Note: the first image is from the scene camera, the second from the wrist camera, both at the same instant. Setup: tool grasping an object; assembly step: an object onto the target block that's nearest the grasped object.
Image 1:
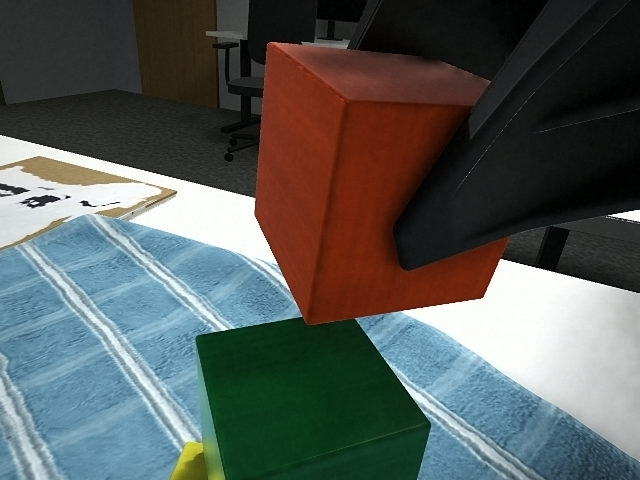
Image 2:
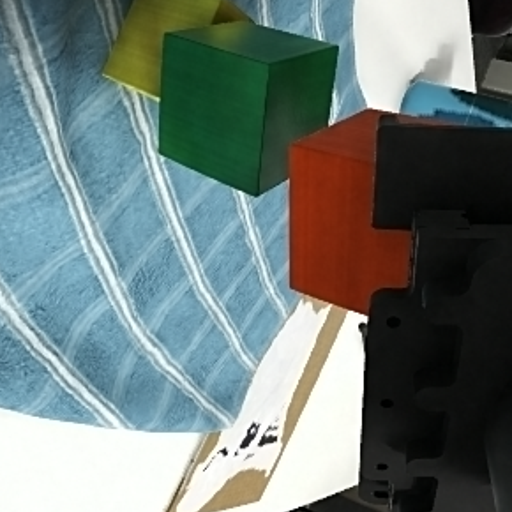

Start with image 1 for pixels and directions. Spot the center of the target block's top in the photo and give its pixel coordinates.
(302, 374)
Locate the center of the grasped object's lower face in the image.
(359, 254)
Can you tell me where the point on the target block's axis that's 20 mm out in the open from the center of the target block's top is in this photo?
(307, 314)
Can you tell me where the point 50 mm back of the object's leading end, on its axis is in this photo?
(402, 72)
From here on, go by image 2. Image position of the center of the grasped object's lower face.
(329, 193)
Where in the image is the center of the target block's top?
(300, 117)
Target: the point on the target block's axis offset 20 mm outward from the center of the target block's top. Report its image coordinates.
(347, 132)
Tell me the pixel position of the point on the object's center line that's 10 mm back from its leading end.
(356, 201)
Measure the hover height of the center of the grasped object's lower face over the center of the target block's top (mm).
26 mm
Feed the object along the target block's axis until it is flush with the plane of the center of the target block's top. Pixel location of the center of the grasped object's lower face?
(266, 170)
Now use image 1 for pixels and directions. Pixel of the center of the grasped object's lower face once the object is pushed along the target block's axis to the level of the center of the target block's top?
(350, 327)
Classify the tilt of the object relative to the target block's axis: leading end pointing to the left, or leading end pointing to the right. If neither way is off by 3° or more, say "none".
Left
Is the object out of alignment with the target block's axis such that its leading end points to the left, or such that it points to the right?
Left
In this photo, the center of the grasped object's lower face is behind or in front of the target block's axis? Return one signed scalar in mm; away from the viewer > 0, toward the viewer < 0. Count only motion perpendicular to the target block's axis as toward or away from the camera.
22
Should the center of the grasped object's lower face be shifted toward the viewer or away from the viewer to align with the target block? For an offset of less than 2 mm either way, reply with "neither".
Toward
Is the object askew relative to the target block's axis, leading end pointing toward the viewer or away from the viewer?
Away
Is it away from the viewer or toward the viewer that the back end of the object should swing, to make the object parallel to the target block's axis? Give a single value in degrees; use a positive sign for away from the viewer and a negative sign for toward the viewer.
4
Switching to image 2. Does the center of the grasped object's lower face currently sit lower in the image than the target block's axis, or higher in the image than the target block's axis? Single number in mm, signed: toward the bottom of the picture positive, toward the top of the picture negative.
22
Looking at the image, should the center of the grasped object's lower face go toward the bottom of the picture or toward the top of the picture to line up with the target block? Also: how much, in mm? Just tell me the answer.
Up, 22 mm
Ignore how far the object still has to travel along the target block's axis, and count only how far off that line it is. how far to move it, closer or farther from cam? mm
farther, 12 mm
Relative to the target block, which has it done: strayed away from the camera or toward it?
toward
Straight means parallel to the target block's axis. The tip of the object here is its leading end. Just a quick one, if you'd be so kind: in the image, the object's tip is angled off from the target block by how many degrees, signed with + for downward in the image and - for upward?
+4°
